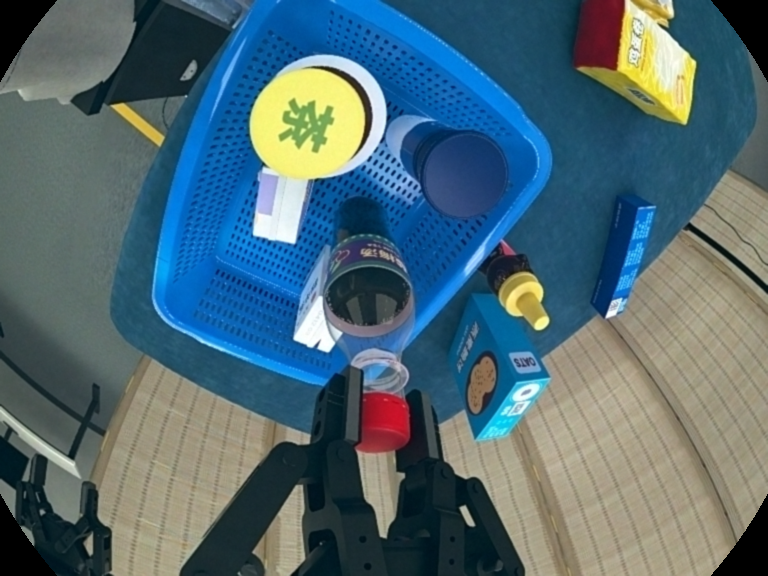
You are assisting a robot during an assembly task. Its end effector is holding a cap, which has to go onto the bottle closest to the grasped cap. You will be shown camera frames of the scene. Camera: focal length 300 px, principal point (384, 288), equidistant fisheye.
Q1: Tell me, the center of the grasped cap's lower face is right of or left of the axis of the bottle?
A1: Left
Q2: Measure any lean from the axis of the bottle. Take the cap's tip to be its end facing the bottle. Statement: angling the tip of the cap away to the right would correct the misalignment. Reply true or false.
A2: false
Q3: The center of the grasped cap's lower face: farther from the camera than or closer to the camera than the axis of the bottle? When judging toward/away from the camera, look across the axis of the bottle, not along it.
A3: Closer
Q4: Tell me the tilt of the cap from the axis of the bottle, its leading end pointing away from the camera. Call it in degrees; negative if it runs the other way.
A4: 0
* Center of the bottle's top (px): (380, 406)
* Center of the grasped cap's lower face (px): (375, 409)
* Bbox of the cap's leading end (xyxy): [343, 392, 408, 424]
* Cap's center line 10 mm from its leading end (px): (375, 428)
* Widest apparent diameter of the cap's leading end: 65 px
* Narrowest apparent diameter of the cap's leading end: 32 px
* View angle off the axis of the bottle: 58°
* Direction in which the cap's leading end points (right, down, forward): [-0.01, -0.59, 0.81]
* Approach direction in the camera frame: [-0.11, -0.58, 0.81]
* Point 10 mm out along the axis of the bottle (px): (382, 424)
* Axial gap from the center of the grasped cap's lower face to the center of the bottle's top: 4 mm
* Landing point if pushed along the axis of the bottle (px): (375, 403)
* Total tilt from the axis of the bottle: 5°
